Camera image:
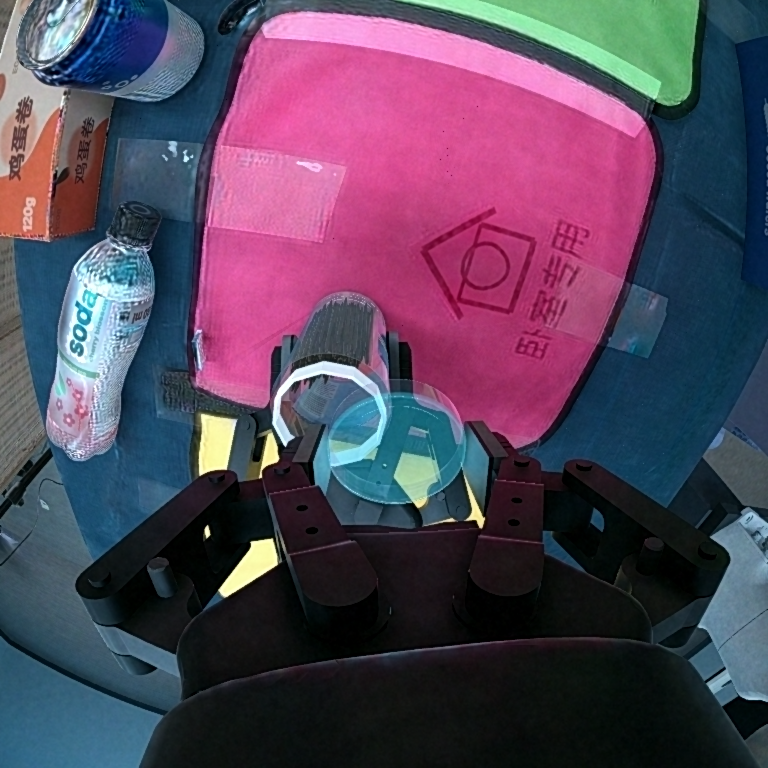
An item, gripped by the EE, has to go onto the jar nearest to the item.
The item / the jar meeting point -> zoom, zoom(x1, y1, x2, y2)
zoom(140, 190, 540, 590)
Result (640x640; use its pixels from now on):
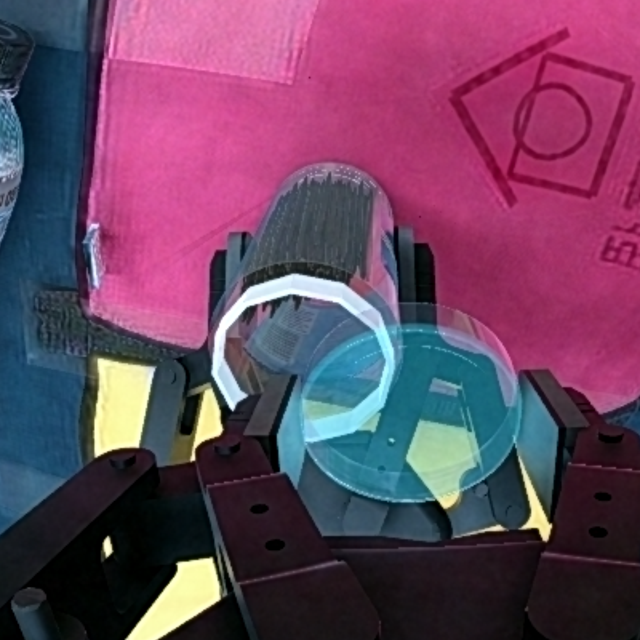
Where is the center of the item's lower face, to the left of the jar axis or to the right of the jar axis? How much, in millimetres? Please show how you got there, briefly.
Leading end at (409, 395), jar at (301, 371)
Gap along the axis ≈ 5.7 mm
Pushed straight on, it lands at (408, 383)
Its miss has a component of 108.3 px right
Scale that way ≈ 3.84 px/mm
Offset = 108.3 / 3.84 = 28.2 mm
Answer: Right, 28.2 mm
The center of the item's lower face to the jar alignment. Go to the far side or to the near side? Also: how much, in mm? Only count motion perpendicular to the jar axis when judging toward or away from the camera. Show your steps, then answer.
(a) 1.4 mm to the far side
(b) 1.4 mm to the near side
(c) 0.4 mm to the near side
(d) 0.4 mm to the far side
Leading end at (409, 395), jar at (301, 371)
Gap along the axis ≈ 5.7 mm
Pushed straight on, it lands at (408, 383)
Its miss has a component of 4.4 px to the far side
Scale that way ≈ 3.16 px/mm
Offset = 4.4 / 3.16 = 1.4 mm
Answer: b
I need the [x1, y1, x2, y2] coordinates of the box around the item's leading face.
[302, 301, 514, 473]
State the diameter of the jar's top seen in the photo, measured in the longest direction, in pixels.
181 px
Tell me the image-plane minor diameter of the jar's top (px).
150 px
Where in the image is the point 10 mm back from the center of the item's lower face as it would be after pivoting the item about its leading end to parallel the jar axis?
(410, 420)
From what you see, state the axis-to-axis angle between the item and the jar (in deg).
0°
